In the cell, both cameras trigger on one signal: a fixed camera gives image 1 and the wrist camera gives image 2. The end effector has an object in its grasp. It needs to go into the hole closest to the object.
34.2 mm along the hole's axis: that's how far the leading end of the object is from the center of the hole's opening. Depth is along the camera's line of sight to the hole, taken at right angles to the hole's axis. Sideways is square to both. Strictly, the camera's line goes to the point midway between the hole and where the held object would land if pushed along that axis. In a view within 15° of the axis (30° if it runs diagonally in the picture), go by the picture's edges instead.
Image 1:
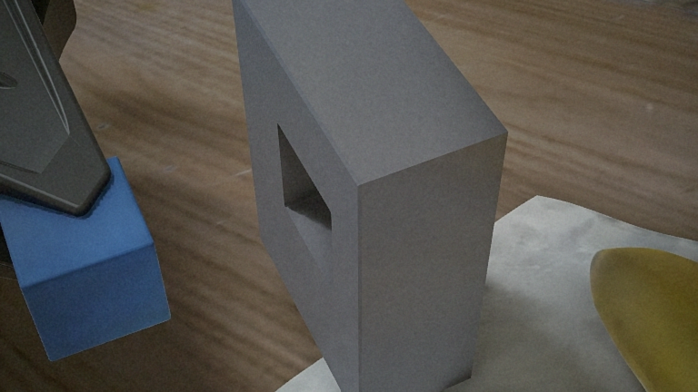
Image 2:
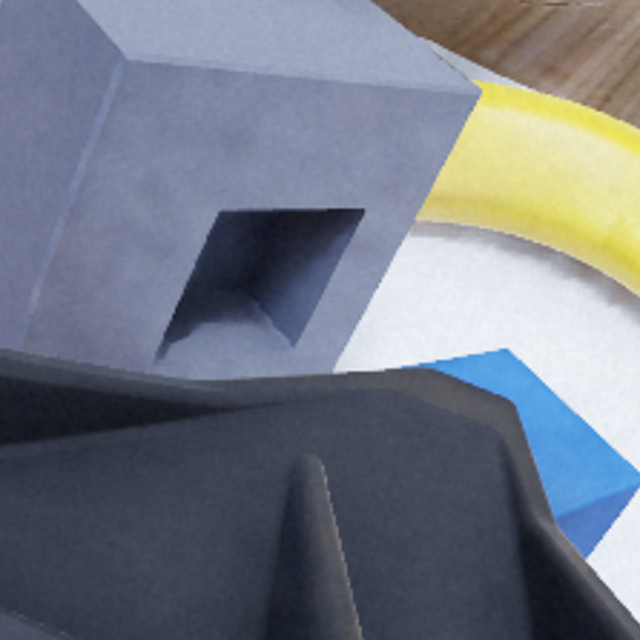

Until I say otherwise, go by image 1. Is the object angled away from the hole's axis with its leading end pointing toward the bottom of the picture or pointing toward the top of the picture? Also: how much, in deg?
Down, 1°

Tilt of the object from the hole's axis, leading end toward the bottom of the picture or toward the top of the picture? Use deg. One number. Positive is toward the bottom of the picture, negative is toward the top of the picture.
1

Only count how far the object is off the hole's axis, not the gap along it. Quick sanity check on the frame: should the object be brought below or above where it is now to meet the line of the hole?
Below

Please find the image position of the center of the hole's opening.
(305, 209)

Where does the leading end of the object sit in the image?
(145, 237)

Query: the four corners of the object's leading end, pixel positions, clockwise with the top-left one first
(117, 154), (154, 243), (172, 320), (136, 233)

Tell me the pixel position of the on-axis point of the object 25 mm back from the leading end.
(24, 278)

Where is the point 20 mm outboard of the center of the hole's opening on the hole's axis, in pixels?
(218, 240)

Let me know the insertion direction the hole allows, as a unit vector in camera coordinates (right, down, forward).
[0.91, -0.33, 0.27]

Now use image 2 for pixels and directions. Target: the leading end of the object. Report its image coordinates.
(397, 434)

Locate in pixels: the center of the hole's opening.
(260, 287)

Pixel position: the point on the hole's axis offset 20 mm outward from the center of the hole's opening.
(340, 378)

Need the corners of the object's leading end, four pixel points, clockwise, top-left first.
(367, 369), (508, 345), (422, 485), (281, 523)

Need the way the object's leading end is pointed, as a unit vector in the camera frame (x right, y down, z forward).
[-0.60, -0.51, 0.62]

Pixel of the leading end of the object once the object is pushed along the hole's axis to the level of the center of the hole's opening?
(249, 266)

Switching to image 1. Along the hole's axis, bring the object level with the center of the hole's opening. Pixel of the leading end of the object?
(297, 184)
